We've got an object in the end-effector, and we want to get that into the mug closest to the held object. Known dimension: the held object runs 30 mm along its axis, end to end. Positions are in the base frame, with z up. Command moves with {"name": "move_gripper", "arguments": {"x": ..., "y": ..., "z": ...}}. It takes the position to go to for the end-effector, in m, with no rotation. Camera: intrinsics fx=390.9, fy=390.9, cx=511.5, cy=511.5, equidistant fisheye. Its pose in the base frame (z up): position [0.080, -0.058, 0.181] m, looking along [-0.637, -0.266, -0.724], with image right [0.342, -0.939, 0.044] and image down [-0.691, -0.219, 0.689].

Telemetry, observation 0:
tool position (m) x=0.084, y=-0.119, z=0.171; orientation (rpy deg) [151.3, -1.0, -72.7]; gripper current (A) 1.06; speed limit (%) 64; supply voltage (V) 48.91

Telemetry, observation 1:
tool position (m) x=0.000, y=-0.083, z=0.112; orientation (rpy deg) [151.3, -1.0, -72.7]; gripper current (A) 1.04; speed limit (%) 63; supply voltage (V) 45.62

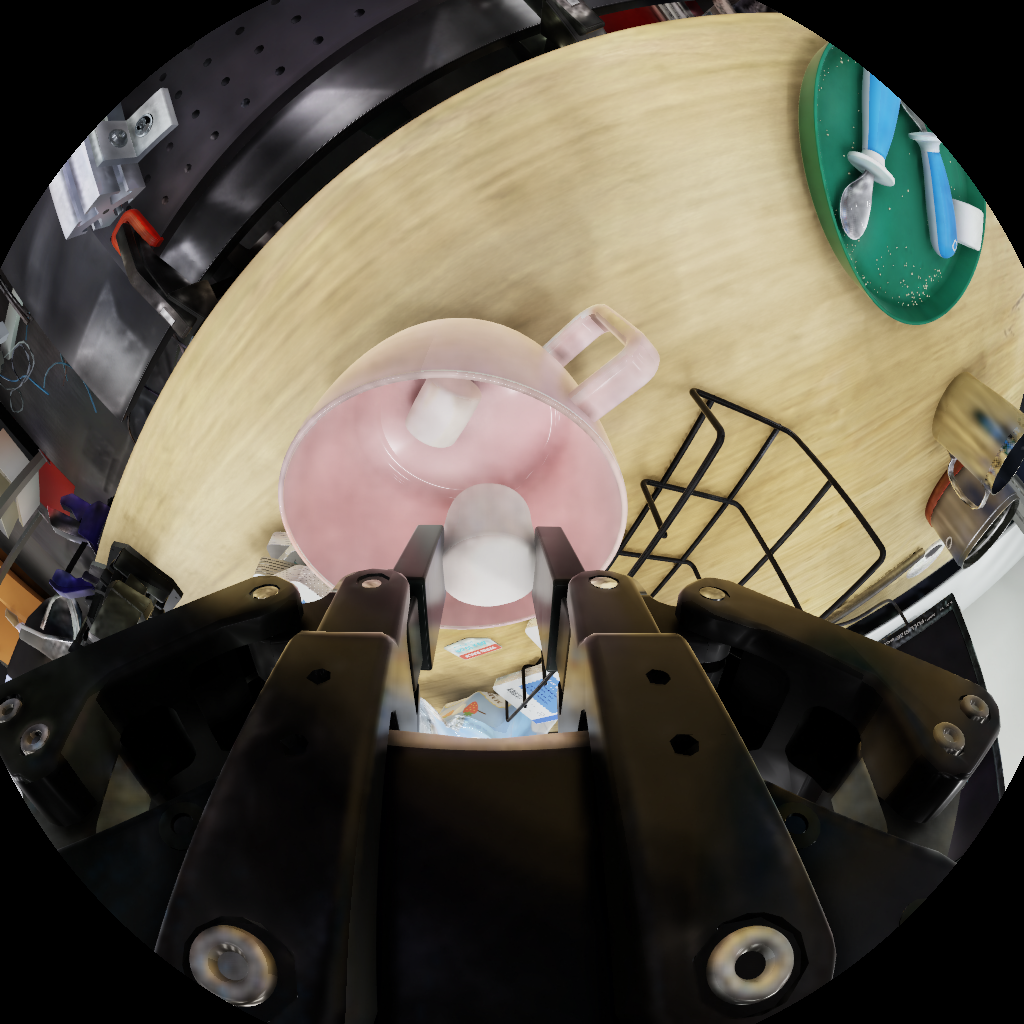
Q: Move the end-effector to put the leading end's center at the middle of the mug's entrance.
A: {"name": "move_gripper", "arguments": {"x": -0.015, "y": -0.073, "z": 0.109}}

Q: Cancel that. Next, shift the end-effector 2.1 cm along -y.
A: {"name": "move_gripper", "arguments": {"x": 0.000, "y": -0.104, "z": 0.112}}

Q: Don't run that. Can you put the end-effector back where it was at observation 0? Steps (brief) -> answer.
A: Now at x=0.000, y=-0.083, z=0.112
Move by x=0.084, y=-0.036, z=0.059
x: 0.000 + 0.084 = 0.084
y: -0.083 - 0.036 = -0.119
z: 0.112 + 0.059 = 0.171
Final answer: {"name": "move_gripper", "arguments": {"x": 0.084, "y": -0.119, "z": 0.171}}
